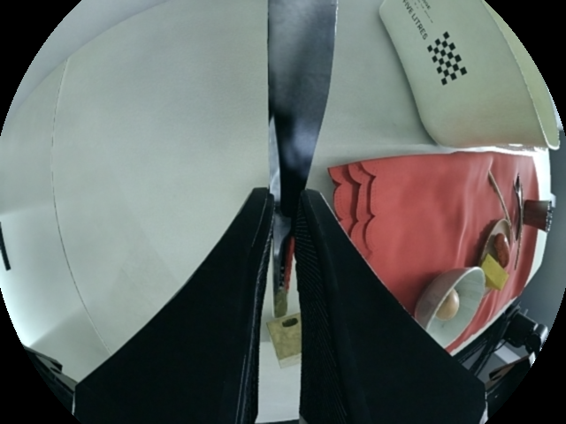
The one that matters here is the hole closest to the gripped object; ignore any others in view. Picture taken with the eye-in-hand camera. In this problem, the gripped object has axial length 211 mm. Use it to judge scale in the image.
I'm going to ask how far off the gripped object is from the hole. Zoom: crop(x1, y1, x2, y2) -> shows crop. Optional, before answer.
crop(230, 290, 330, 390)
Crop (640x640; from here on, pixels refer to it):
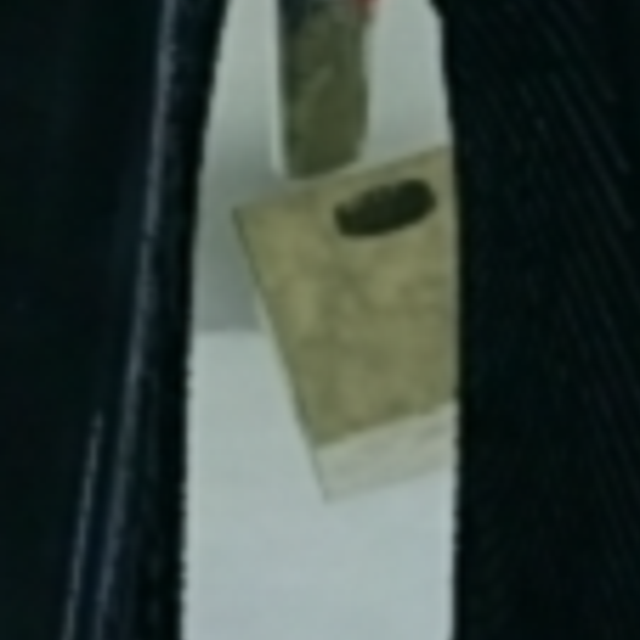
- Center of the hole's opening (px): [385, 208]
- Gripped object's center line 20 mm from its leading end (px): [322, 109]
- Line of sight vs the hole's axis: 23°
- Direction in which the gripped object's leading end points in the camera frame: [-0.03, 0.74, 0.68]
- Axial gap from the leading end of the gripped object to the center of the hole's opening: 0.022 m
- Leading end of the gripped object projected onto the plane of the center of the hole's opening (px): [325, 230]
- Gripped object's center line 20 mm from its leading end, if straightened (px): [312, 89]

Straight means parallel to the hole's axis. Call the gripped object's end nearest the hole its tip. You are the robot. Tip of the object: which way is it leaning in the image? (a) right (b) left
b

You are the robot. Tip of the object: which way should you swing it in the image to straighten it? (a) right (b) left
a

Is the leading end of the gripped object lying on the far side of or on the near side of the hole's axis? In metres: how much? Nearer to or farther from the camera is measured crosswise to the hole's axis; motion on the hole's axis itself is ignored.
0.003 m to the near side

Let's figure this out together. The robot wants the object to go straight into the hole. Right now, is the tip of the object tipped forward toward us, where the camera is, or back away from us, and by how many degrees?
Back away from us, 7 degrees.
